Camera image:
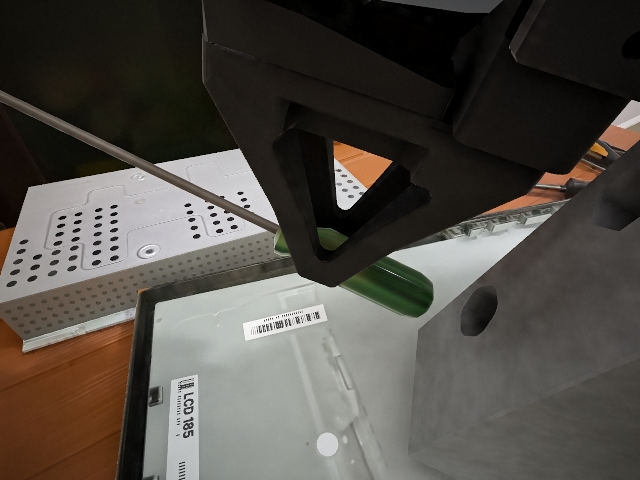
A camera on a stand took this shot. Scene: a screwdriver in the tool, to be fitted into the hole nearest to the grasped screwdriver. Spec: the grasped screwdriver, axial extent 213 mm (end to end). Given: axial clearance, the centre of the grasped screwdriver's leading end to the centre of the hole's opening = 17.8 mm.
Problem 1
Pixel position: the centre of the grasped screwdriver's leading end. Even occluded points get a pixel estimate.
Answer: [428, 302]

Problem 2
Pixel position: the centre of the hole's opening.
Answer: [477, 310]

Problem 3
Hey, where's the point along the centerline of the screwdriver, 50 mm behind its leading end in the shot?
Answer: [309, 245]

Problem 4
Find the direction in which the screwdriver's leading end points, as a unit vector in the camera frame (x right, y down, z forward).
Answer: [0.90, 0.43, 0.02]

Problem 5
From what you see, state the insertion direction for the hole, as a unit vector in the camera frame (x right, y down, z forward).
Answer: [0.89, 0.45, 0.04]

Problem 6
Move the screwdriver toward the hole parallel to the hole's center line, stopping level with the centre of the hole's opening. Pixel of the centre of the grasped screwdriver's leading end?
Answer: [469, 323]

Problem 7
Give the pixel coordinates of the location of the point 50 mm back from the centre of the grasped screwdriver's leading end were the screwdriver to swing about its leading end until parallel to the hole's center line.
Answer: [310, 244]

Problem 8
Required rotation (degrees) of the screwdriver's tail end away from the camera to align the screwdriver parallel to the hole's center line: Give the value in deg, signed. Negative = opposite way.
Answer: -1.4

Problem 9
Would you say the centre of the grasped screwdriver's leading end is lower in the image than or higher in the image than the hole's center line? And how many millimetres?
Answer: Lower, 5.7 mm

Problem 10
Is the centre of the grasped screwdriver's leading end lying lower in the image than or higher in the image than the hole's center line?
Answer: Lower

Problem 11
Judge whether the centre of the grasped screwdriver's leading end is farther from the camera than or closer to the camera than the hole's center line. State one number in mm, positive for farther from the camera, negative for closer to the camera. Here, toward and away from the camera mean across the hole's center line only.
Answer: 1.1

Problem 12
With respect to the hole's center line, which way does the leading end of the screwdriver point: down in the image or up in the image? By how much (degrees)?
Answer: Up, 0.8 degrees

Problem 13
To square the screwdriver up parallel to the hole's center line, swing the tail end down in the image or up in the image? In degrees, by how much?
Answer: Up, 0.8 degrees
